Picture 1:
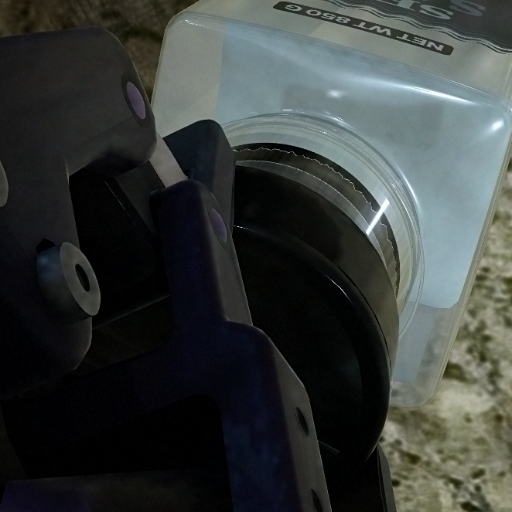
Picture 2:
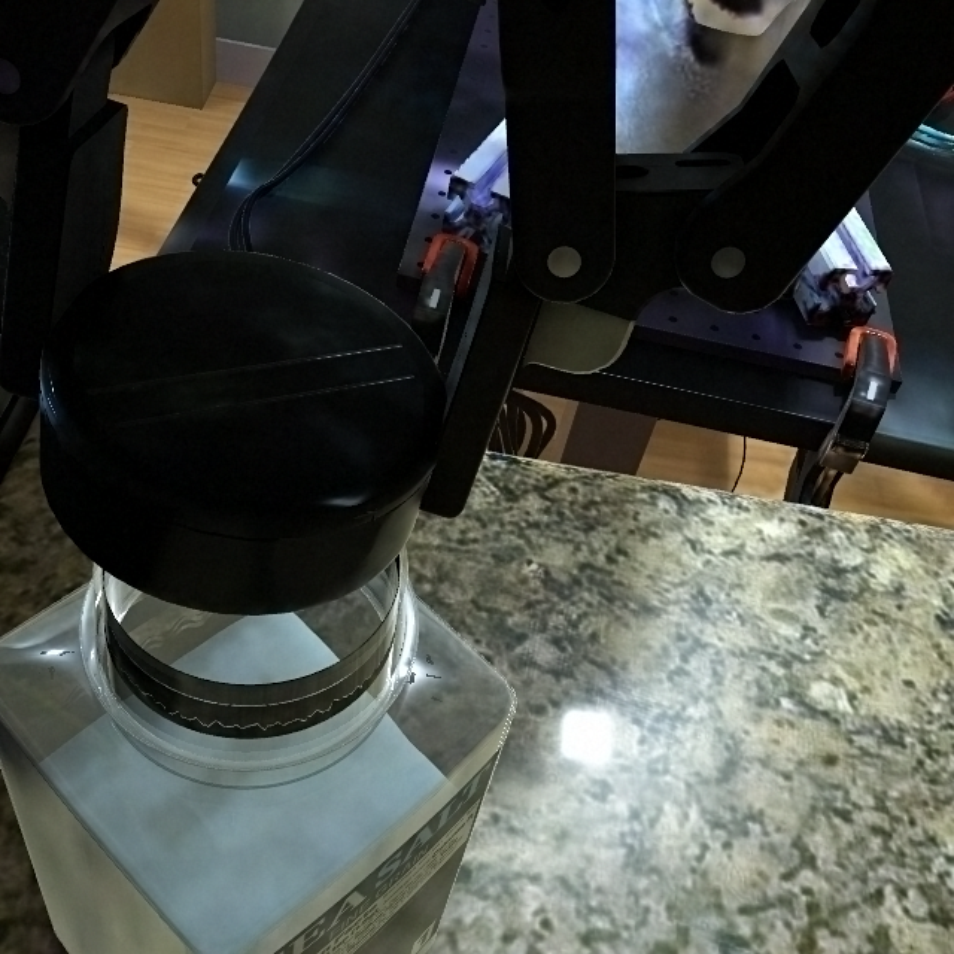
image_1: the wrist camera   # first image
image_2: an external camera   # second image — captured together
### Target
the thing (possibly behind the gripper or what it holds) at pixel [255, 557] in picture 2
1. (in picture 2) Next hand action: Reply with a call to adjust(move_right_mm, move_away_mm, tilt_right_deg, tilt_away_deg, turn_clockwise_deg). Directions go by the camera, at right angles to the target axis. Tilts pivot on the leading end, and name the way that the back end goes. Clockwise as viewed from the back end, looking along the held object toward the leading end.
adjust(2.6, -3.6, -7, -1, 0)
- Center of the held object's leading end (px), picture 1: (231, 315)
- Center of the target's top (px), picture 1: (254, 294)
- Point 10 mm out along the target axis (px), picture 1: (238, 318)
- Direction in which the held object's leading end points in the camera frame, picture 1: [0.16, -0.45, 0.88]
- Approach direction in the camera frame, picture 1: [0.25, -0.37, 0.90]
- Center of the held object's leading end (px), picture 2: (238, 466)
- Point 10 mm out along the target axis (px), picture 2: (255, 517)
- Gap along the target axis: 17 mm
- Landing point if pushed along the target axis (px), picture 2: (238, 540)
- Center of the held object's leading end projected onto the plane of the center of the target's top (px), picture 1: (260, 273)

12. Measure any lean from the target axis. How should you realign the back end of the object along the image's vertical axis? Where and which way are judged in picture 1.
Tilt it up

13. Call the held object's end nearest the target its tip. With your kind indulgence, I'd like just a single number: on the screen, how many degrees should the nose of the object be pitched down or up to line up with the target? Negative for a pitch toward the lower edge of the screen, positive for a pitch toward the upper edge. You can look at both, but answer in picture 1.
-5°

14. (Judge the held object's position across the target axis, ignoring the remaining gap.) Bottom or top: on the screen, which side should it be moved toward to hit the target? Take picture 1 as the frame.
bottom

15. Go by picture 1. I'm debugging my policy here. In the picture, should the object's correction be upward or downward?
Downward
